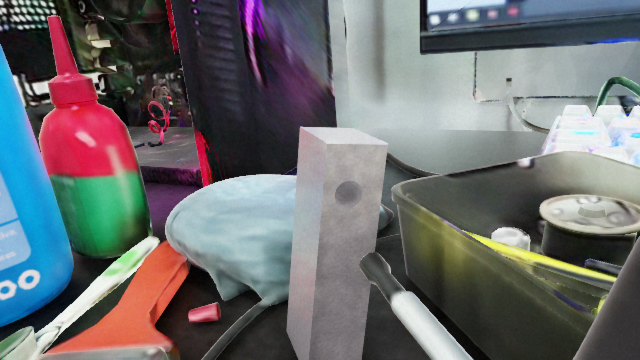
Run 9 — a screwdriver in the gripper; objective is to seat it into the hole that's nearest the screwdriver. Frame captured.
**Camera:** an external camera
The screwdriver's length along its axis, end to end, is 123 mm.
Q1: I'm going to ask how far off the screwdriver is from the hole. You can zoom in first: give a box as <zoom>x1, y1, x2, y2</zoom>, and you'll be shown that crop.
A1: <zoom>210, 120, 450, 360</zoom>
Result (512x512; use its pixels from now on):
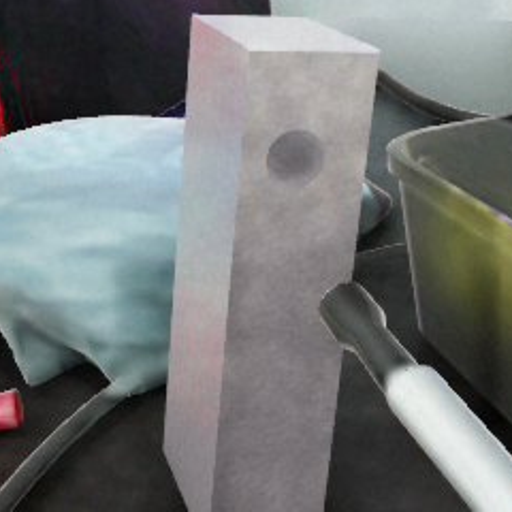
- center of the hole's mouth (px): [295, 159]
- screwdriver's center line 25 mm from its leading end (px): [478, 466]
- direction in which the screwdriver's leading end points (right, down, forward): [-0.42, -0.46, 0.78]
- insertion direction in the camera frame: [-0.32, -0.28, 0.91]
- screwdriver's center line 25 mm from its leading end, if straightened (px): [459, 428]
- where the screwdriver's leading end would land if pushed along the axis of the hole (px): [262, 218]
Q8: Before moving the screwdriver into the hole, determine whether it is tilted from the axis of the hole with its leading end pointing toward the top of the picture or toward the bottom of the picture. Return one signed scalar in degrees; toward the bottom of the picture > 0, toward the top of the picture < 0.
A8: -12.0
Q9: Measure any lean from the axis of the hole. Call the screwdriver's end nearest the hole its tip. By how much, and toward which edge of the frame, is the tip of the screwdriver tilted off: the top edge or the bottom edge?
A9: 12.0° toward the top edge
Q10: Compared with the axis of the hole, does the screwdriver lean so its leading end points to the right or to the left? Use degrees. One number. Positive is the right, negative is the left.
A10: -6.7
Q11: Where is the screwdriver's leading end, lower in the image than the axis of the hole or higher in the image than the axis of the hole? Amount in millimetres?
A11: lower, 8.1 mm
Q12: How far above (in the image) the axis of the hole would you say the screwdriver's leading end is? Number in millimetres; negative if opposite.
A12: -8.1
